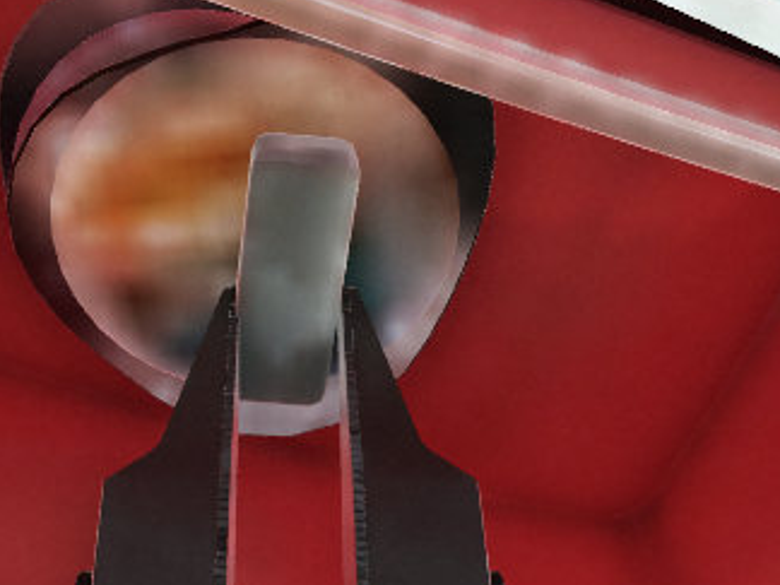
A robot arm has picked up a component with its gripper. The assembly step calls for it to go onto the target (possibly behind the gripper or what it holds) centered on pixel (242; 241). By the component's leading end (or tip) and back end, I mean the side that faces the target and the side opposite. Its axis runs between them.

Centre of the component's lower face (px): [288, 257]
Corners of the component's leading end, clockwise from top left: [255, 125], [355, 135], [319, 373], [228, 365]
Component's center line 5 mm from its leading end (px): [289, 277]
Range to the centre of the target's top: 15.0 cm
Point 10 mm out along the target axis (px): [240, 281]
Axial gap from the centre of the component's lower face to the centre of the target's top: 5 mm
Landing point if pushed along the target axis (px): [288, 237]
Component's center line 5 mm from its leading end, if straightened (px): [289, 278]

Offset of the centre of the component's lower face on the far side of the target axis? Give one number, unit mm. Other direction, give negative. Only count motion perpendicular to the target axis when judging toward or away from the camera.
-1

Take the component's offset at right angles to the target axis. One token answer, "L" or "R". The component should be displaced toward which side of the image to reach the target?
L

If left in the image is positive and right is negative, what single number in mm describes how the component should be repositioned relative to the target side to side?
+6 mm

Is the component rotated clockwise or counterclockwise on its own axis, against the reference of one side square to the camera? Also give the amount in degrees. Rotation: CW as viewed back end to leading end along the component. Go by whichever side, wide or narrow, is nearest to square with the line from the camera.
9° clockwise

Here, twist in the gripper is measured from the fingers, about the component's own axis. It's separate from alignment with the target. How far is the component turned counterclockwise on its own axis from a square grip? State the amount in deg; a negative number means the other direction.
-6
